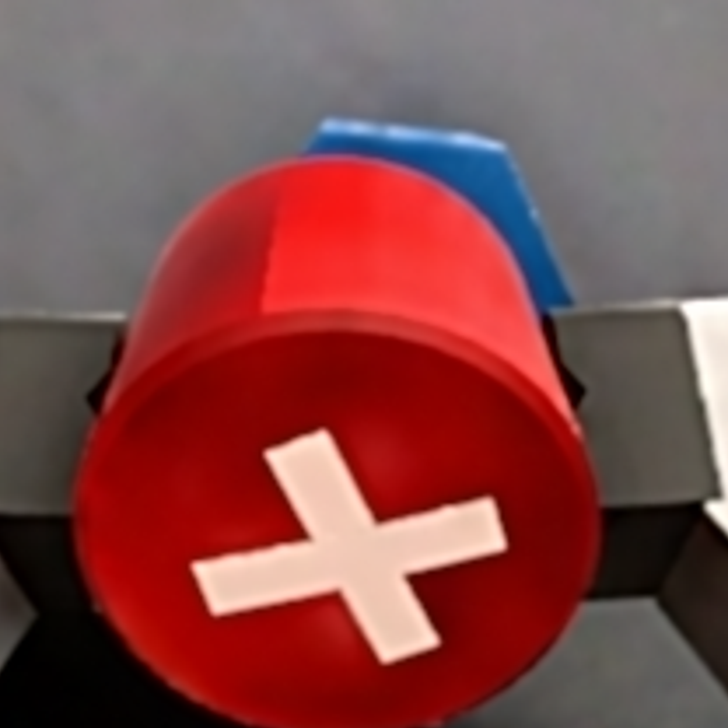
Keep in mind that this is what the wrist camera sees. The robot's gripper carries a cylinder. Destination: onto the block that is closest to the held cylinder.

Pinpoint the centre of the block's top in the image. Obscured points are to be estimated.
(397, 298)
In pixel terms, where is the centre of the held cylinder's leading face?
(337, 340)
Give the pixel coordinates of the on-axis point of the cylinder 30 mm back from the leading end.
(337, 547)
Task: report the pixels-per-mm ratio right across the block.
11.3
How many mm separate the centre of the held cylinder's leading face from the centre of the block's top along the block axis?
Hard to tell when looking along the axis: about 1 to 13 mm. A side view would settle it.
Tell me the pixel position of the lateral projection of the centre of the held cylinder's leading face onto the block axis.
(402, 322)
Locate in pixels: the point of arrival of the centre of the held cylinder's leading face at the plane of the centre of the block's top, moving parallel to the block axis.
(338, 314)
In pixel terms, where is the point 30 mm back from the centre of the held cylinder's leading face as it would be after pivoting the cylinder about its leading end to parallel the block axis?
(332, 444)
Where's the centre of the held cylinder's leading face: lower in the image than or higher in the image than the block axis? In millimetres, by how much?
Lower, 1.5 mm
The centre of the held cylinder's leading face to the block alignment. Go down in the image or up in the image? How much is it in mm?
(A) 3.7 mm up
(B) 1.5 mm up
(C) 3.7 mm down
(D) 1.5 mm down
B
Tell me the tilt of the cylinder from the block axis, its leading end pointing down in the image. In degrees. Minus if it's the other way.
-13
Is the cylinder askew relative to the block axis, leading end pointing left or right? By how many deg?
0°
